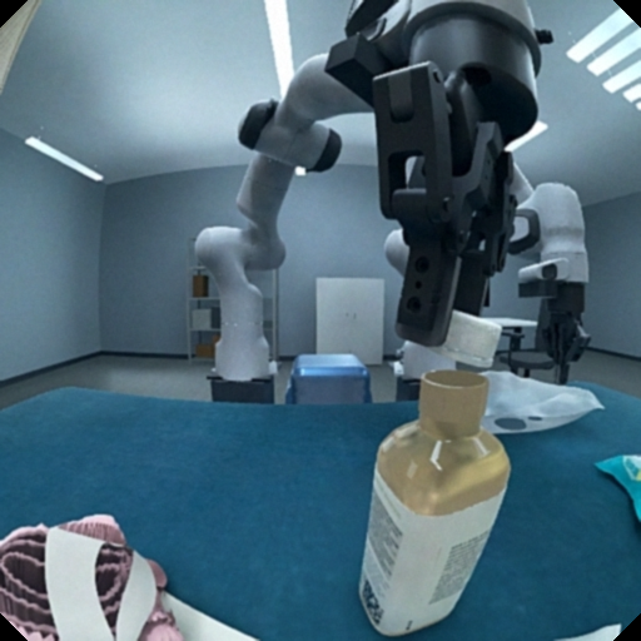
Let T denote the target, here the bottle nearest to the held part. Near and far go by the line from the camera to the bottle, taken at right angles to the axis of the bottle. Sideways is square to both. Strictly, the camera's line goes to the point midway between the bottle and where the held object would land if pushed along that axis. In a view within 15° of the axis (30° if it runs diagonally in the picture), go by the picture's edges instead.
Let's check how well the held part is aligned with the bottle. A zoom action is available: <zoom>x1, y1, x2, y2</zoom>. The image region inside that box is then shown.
<zoom>410, 310, 540, 440</zoom>
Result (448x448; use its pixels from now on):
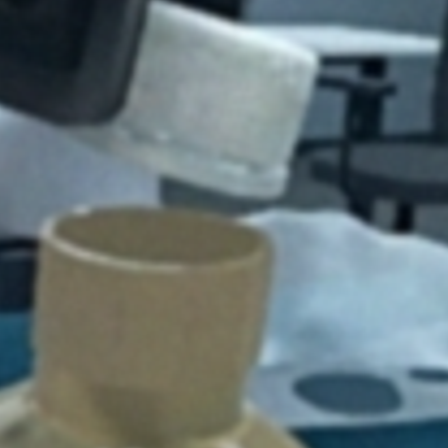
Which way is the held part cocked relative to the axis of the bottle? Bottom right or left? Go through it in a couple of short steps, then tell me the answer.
Bottom at (153, 146)
10 mm back along its center line: (176, 75)
If it were straight, that would be at (157, 72)
The difference has a component of 19.0 px right
At about 7.22 px/mm, that's 19.0 / 7.22 = 2.6 mm
Its tail end leans asin(2.6 / 10) = 15° that way, so its bottom points left
=> left
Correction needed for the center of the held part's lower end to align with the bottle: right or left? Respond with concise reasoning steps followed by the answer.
Bottom at (153, 146), bottle at (157, 234)
Gap along the axis ≈ 10.7 mm
Pushed straight on, it lands at (147, 223)
Its miss has a component of 11.3 px left
Scale that way ≈ 7.2 px/mm
Offset = 11.3 / 7.2 = 1.6 mm
=> right
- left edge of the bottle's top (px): (40, 225)
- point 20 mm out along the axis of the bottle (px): (168, 82)
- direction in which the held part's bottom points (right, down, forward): [-0.25, 0.95, 0.18]
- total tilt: 15 degrees
